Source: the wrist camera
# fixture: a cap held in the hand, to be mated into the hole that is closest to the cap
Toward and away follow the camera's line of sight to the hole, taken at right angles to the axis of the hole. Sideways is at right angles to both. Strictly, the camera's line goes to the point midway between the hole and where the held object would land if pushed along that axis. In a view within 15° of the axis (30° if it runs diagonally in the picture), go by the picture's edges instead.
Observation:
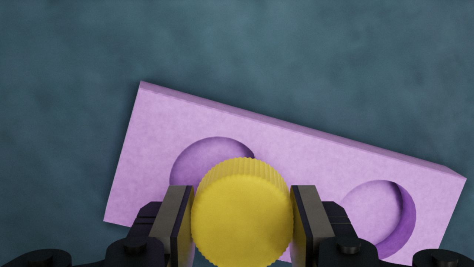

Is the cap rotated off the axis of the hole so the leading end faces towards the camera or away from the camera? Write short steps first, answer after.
Leading end at (242, 202)
10 mm back along its center line: (242, 214)
If it were straight, that would be at (248, 215)
The difference has a component of 3.0 px towards the camera
At about 3.17 px/mm, that's 3.0 / 3.17 = 0.9 mm
Its back end leans asin(0.9 / 10) = 5° that way, so its leading end points away from the camera
=> Away
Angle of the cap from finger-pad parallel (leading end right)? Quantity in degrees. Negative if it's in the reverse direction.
+1
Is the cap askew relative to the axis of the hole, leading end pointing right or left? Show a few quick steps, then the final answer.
Leading end at (242, 202)
10 mm back along its center line: (242, 214)
If it were straight, that would be at (248, 215)
The difference has a component of 5.4 px left
At about 3.45 px/mm, that's 5.4 / 3.45 = 1.6 mm
Its back end leans asin(1.6 / 10) = 9° that way, so its leading end points right
=> Right
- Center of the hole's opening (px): (216, 182)
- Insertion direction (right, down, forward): [-0.15, -0.24, 0.96]
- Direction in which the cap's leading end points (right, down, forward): [0.03, -0.21, 0.98]
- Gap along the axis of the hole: 21.4 mm
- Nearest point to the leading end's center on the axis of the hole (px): (224, 205)
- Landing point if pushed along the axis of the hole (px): (232, 180)
